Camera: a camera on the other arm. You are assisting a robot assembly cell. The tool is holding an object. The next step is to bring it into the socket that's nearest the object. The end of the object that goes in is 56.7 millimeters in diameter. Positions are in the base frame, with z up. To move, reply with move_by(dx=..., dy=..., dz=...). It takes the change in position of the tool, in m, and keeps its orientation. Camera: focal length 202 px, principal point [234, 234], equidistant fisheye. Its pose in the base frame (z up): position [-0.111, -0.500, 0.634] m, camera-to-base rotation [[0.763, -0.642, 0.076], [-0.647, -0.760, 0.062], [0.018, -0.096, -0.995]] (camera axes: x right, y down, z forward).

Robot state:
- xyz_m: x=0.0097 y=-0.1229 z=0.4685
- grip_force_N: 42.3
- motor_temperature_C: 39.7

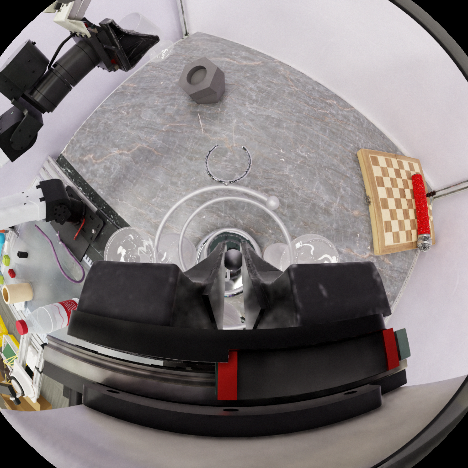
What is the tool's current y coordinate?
-0.1229 m
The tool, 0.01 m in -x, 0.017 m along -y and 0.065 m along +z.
move_by(dx=-0.0100, dy=-0.0170, dz=0.0650)
